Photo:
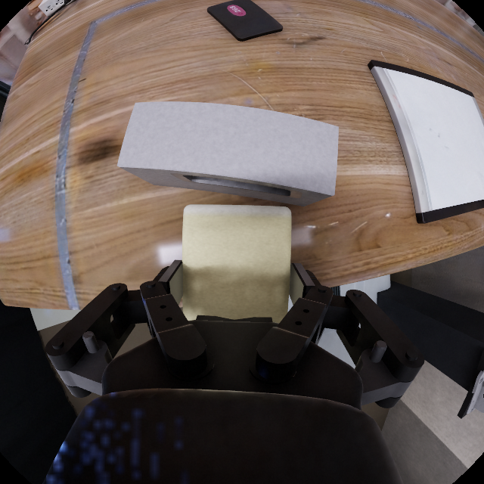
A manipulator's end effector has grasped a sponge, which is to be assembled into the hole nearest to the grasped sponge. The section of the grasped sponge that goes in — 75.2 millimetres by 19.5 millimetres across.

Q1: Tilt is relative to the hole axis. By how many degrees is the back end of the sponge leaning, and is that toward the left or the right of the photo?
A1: 7°, toward the right.
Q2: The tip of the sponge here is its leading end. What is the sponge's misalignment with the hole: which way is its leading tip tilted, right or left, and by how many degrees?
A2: Left, 7 degrees
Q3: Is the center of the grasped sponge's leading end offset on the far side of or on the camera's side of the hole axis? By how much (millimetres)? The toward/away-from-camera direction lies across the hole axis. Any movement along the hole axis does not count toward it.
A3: Can't tell exactly from this view: probably between 11.0 mm to the camera's side and 3.0 mm to the far side. A closer look or another angle would help.
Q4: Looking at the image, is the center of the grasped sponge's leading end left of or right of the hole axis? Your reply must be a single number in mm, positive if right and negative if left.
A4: 3.1
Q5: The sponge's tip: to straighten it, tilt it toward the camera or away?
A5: Toward, by 4°.
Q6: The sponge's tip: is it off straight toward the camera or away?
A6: Away, by 4°.
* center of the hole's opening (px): (238, 185)
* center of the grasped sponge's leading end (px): (239, 206)
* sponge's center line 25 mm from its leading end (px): (238, 242)
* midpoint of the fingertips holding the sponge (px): (237, 274)
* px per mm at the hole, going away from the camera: 0.3
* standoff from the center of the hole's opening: 14.7 mm
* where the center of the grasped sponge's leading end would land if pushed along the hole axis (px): (242, 185)
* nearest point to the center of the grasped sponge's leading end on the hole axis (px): (235, 205)
